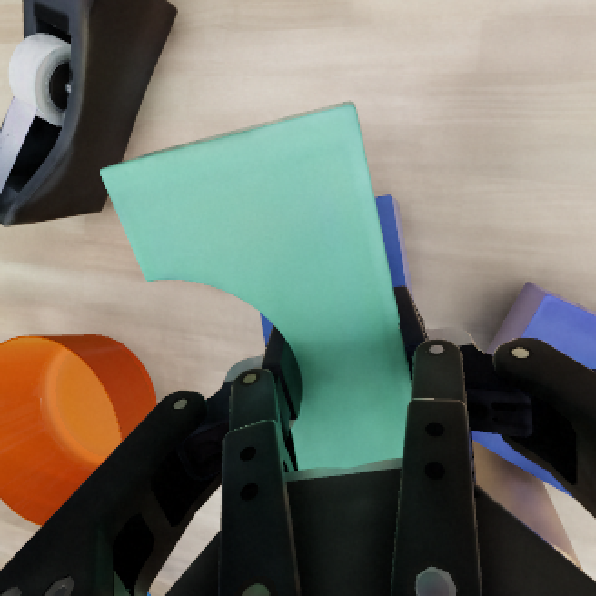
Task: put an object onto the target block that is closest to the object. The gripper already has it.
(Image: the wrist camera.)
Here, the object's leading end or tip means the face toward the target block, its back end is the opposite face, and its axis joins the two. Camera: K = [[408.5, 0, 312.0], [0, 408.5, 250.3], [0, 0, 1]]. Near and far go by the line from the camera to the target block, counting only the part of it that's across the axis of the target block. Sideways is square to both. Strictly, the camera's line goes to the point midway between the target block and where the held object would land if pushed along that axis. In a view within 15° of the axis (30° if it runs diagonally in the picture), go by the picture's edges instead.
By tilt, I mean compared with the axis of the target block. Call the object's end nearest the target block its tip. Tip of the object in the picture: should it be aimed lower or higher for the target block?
lower
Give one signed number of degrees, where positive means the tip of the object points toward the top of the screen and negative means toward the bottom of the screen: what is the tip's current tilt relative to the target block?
21
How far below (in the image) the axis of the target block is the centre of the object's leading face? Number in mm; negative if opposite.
5
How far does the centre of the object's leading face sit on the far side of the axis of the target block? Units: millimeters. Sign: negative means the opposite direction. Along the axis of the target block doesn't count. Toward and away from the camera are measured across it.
5
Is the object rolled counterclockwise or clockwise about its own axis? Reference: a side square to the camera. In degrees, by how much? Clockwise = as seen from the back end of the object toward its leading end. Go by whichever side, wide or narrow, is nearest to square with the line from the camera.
24° counterclockwise
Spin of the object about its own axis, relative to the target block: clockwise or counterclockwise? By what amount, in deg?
1° counterclockwise
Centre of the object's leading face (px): (303, 310)
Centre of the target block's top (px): (326, 283)
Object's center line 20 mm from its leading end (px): (298, 337)
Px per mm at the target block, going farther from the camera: 2.0
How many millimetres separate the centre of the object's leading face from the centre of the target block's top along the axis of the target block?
Unclear at this size: probably 21 to 42 mm. A closer look would settle it.
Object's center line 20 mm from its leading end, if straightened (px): (287, 321)
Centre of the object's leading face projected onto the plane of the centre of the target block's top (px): (323, 296)
